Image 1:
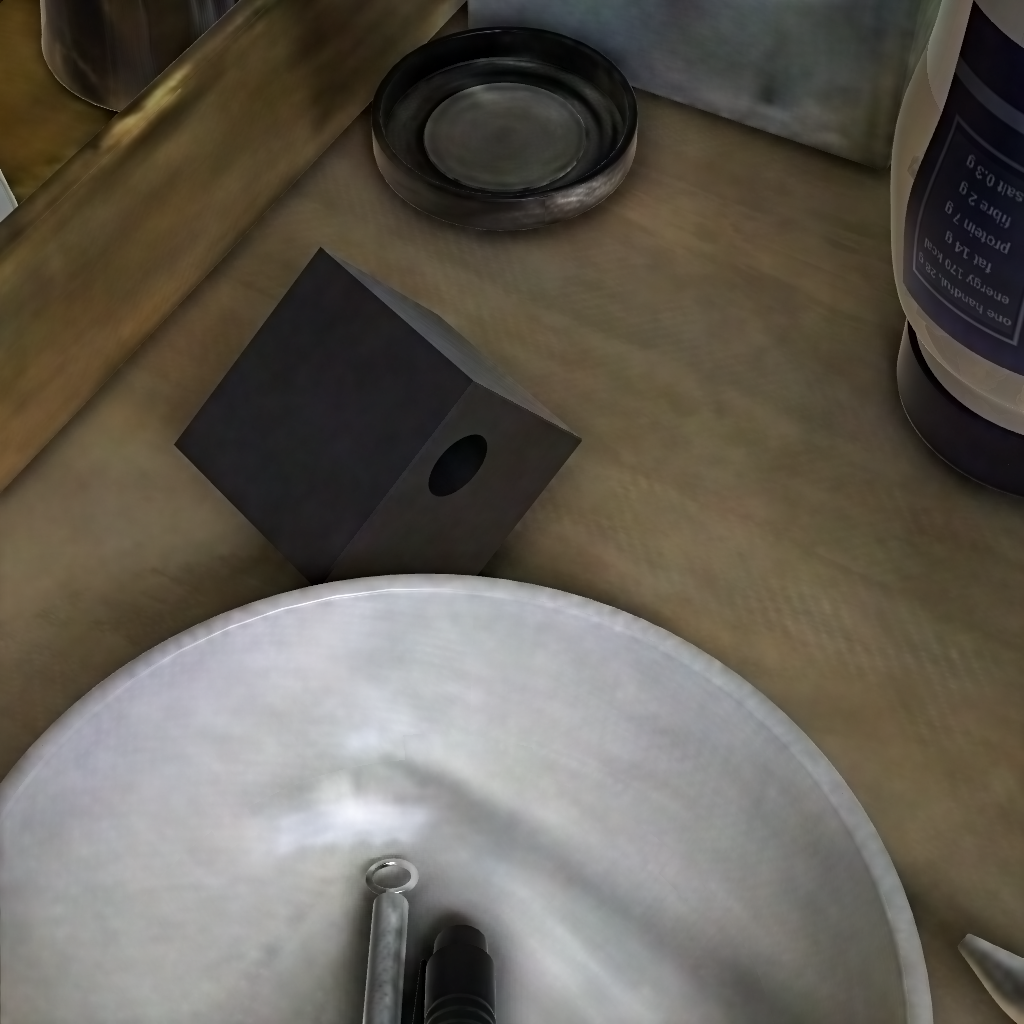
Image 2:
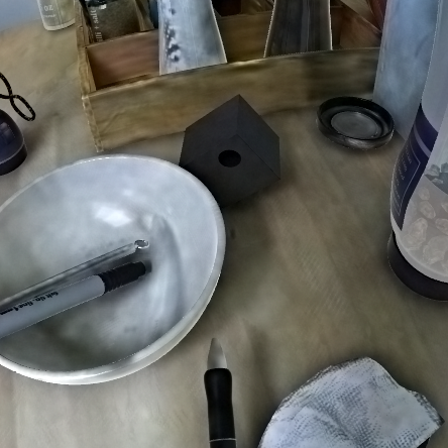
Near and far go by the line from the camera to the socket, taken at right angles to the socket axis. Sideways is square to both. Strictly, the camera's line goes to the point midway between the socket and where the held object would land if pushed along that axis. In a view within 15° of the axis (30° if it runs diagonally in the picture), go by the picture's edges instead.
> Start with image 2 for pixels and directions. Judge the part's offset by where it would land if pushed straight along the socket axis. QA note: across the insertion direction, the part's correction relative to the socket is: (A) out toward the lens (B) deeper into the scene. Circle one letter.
A

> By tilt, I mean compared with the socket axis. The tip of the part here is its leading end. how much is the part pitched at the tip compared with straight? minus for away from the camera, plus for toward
+8°

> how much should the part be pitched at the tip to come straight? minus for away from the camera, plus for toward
-8°

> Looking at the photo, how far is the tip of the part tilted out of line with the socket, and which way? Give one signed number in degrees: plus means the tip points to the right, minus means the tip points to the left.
-8°
